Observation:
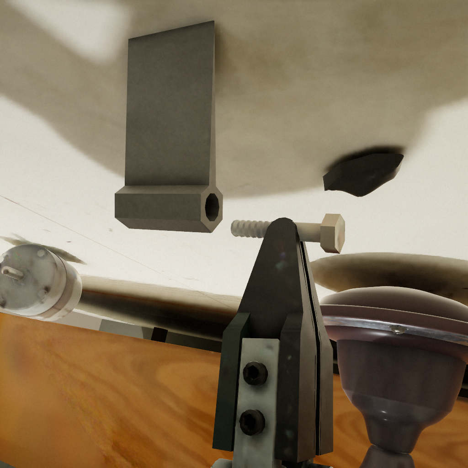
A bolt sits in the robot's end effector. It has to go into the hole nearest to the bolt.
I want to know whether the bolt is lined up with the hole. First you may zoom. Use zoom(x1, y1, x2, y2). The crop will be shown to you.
zoom(150, 120, 320, 290)
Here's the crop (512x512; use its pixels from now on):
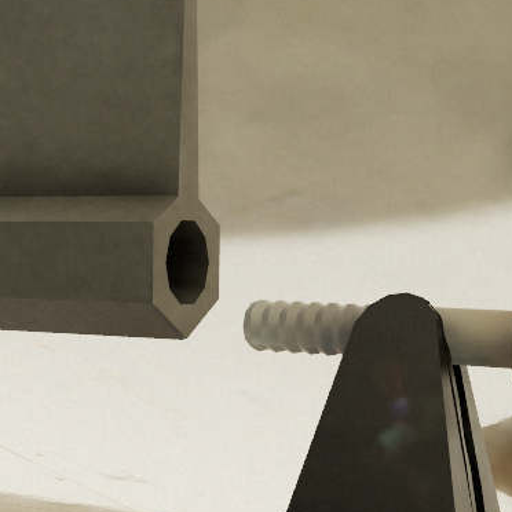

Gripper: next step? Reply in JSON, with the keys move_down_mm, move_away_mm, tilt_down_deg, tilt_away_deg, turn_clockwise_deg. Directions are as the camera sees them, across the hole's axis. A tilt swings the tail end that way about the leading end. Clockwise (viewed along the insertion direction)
{"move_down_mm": -6.3, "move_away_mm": 0.0, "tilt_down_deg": 0, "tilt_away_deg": 4, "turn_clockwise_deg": 0}
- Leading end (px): [254, 324]
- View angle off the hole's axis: 60°
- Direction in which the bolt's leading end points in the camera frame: [-0.86, -0.06, 0.51]

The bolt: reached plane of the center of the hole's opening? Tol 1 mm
No
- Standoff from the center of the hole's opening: 0.008 m
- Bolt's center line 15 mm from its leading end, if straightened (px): [389, 331]
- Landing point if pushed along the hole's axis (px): [186, 321]
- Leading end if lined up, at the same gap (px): [256, 264]
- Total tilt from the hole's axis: 4°
